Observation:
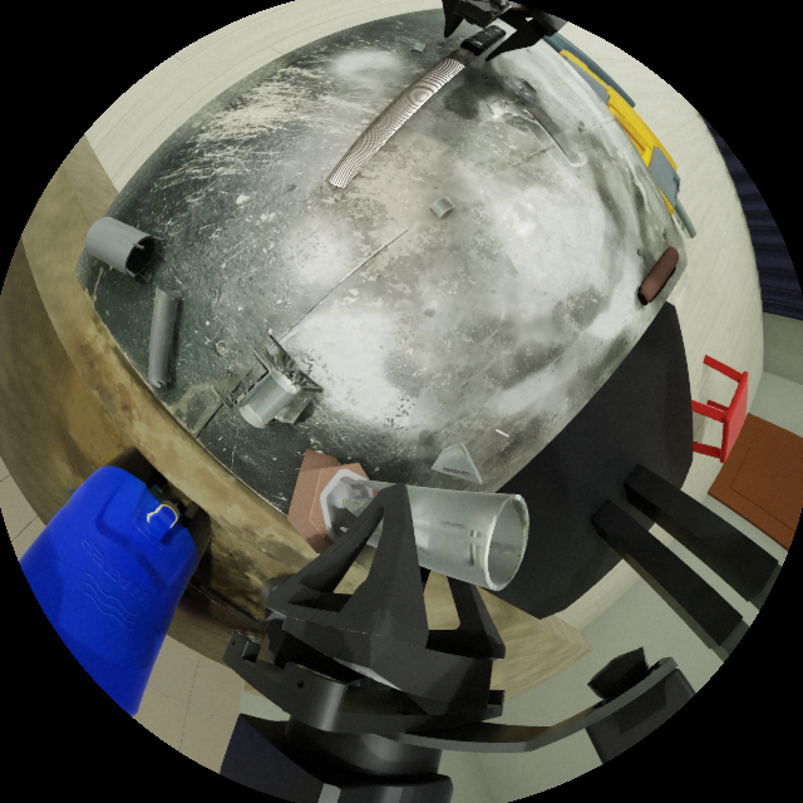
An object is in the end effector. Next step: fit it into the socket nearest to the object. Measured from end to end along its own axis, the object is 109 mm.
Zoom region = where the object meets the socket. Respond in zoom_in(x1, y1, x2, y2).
zoom_in(260, 330, 570, 640)
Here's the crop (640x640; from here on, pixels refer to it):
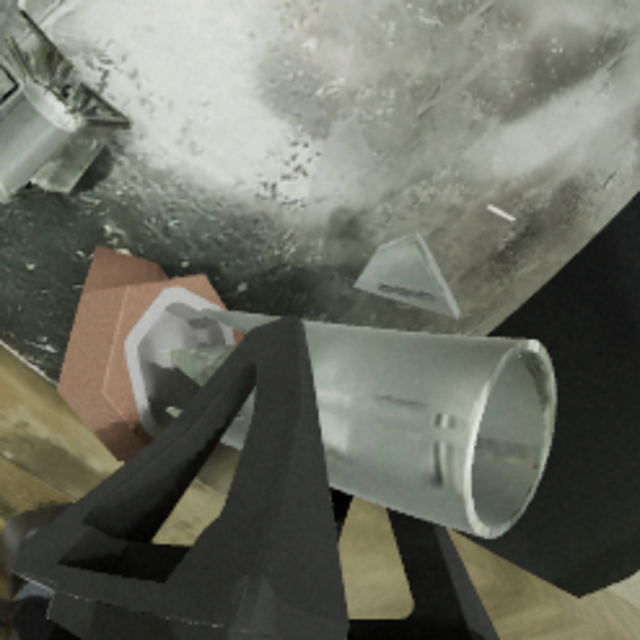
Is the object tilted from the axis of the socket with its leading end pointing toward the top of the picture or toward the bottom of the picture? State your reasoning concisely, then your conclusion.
Leading end at (204, 367)
50 mm back along its center line: (308, 397)
If it were straight, that would be at (337, 357)
The difference has a component of 36.6 px toward the bottom of the picture
At about 3.81 px/mm, that's 36.6 / 3.81 = 9.6 mm
Its rear end leans asin(9.6 / 50) = 11° that way, so its leading end points toward the top of the picture
Answer: up
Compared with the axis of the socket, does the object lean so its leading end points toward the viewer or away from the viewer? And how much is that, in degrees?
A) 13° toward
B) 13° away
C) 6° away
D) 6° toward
B
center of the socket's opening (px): (186, 367)
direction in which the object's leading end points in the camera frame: [-0.63, 0.14, 0.76]
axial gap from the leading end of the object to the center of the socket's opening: 8.1 mm
